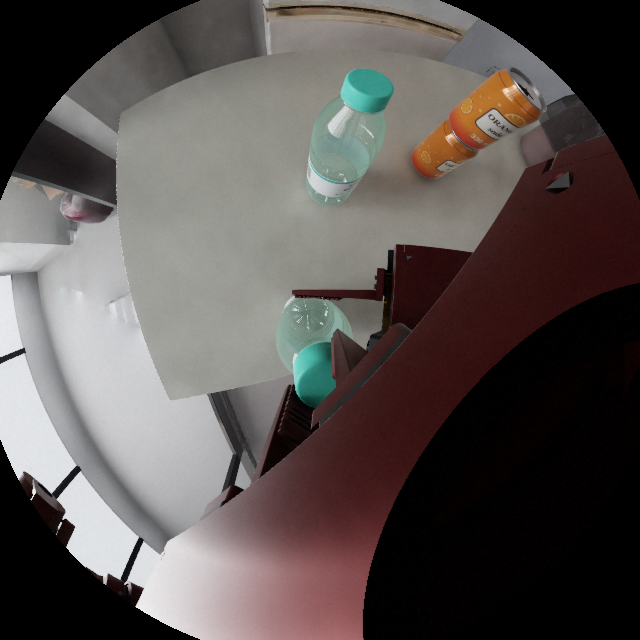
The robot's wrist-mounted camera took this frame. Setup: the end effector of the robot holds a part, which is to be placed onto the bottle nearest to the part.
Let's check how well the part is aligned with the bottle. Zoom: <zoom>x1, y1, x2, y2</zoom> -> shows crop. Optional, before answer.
<zoom>260, 300, 360, 400</zoom>
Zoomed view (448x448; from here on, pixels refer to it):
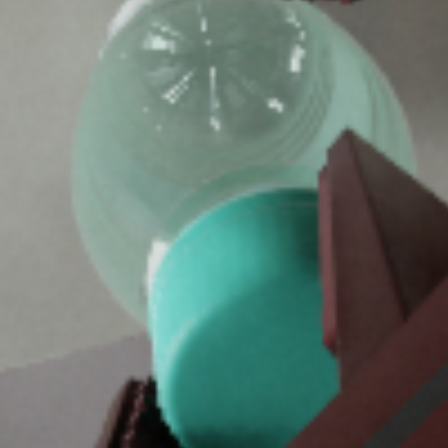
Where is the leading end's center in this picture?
x=284, y=304
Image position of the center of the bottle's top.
x=272, y=286
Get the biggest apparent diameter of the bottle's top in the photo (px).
251
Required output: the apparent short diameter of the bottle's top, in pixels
230
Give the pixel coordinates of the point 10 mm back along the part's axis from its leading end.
x=296, y=352
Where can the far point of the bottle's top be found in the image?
x=302, y=392
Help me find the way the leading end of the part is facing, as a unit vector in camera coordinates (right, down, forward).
[-0.12, -0.37, 0.92]
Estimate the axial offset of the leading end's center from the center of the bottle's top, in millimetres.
11.6
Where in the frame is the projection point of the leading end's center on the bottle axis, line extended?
x=281, y=320
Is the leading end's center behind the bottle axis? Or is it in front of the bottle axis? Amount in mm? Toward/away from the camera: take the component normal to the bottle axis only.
1.9 mm in front
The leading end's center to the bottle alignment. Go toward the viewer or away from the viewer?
away
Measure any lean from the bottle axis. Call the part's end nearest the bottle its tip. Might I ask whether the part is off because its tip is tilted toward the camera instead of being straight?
Yes
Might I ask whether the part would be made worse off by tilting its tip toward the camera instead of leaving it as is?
Yes
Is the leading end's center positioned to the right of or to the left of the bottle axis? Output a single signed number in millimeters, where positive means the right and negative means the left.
0.8
